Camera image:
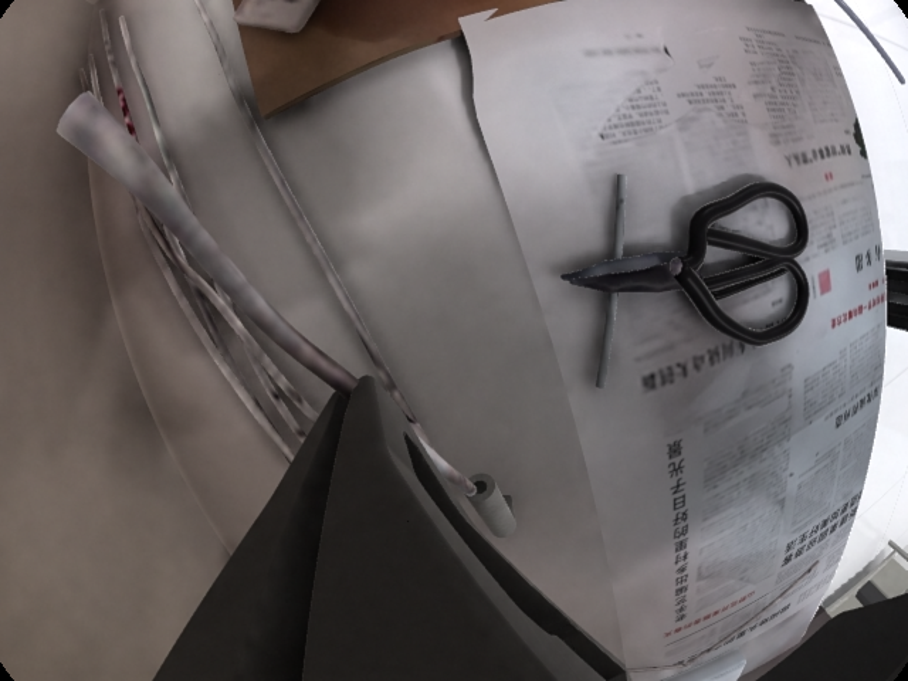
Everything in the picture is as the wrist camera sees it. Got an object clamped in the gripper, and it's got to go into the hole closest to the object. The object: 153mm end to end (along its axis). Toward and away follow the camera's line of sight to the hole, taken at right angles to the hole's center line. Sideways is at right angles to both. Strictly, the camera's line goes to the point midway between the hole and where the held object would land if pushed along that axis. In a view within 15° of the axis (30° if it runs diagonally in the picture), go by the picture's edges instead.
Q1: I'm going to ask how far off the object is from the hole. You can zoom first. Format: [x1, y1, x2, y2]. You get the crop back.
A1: [400, 410, 550, 560]
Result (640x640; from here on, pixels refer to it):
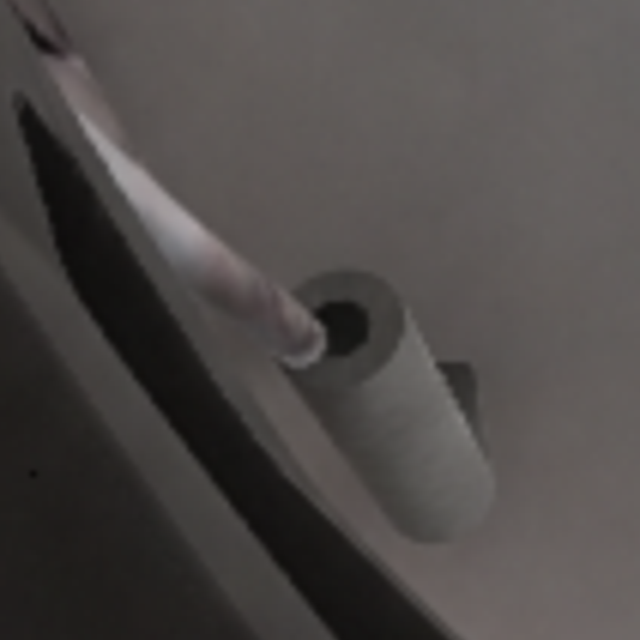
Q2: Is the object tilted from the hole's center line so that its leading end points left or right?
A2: right
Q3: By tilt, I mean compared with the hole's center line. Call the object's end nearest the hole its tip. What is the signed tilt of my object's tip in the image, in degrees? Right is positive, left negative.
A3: 8°
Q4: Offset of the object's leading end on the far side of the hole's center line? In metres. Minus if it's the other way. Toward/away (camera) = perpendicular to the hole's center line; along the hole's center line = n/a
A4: -0.0016
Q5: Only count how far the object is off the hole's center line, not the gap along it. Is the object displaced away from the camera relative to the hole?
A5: No
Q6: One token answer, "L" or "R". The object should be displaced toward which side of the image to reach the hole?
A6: R
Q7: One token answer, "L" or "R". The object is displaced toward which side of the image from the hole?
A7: L
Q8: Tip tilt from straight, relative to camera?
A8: 10° away from the camera.
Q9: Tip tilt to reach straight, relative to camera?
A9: 10° toward the camera.
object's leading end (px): (300, 341)
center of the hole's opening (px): (337, 328)
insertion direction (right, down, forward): [0.31, 0.73, 0.62]
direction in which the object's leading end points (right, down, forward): [0.35, 0.56, 0.75]
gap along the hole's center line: 0.0040 m
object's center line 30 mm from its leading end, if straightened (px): (190, 170)
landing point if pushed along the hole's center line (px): (312, 360)
